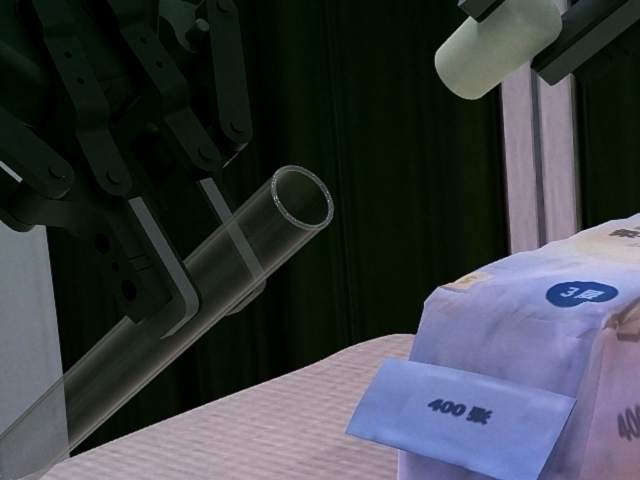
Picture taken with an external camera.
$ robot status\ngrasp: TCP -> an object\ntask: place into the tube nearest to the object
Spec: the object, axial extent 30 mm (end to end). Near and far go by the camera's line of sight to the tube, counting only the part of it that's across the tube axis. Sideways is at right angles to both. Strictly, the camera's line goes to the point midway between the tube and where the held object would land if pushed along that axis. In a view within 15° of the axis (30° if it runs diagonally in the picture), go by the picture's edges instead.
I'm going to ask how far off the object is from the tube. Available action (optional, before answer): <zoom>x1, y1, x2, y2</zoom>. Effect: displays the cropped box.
<zoom>190, 20, 560, 390</zoom>
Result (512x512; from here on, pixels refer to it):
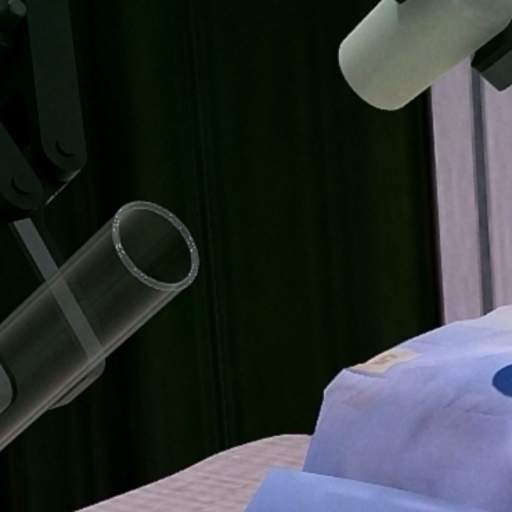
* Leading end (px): (370, 75)
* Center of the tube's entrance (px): (157, 244)
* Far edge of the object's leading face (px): (389, 58)
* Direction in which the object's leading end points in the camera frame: [-0.57, 0.50, 0.66]
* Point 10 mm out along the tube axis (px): (185, 218)
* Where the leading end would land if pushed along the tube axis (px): (186, 244)
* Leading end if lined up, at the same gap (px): (341, 74)
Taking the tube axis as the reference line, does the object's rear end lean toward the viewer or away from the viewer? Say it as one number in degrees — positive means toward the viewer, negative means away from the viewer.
-1
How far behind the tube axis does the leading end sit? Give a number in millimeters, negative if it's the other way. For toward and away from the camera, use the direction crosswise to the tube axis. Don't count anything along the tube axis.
6
